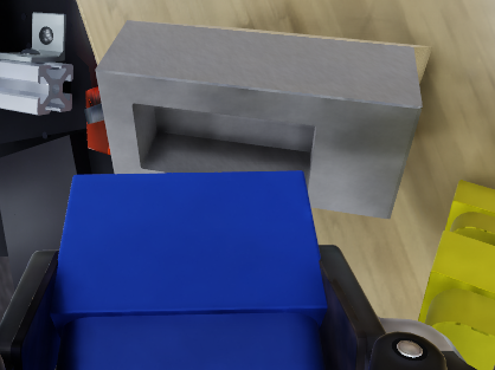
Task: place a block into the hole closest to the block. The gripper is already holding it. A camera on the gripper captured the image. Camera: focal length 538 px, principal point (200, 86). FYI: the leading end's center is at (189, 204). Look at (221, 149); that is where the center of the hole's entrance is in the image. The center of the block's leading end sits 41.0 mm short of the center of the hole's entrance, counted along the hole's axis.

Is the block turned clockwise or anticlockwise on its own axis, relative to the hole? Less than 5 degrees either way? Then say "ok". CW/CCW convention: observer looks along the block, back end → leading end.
ok
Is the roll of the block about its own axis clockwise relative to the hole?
Yes
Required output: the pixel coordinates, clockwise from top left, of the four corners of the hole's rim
(131, 103), (316, 126), (307, 193), (140, 168)
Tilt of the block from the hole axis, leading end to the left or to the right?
Left
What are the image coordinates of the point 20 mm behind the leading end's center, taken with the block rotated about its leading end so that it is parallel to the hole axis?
(171, 262)
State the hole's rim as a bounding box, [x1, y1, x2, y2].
[131, 103, 316, 193]
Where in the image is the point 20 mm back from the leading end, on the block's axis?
(190, 268)
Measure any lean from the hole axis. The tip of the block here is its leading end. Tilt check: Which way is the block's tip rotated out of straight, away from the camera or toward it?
The tip is rotated 3° toward the camera.
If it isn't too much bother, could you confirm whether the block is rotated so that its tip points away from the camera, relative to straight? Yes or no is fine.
No
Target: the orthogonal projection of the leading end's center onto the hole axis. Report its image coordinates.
(195, 240)
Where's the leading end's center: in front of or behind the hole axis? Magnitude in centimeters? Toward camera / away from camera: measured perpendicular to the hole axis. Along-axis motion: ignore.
1.58 cm in front
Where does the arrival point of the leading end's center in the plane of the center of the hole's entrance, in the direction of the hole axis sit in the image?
(217, 114)
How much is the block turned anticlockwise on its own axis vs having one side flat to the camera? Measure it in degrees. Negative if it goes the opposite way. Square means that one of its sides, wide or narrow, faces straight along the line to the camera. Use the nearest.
+1
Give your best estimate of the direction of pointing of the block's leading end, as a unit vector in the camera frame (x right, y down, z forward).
[-0.02, -0.69, 0.72]
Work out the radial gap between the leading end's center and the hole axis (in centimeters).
1.65
